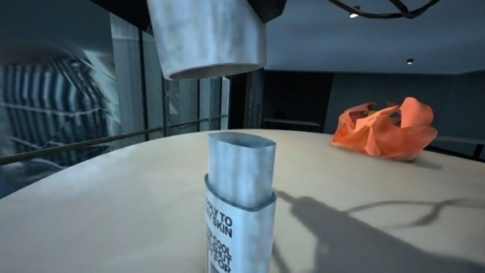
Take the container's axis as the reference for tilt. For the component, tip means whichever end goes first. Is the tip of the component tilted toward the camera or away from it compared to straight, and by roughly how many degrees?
Away from the camera, 4°
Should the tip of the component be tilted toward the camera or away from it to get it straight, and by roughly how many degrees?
Toward the camera, 4°
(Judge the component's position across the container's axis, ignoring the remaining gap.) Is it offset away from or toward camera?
Toward
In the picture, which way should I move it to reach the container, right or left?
right
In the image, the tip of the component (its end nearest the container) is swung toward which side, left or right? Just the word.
right
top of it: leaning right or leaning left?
left
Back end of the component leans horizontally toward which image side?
Left
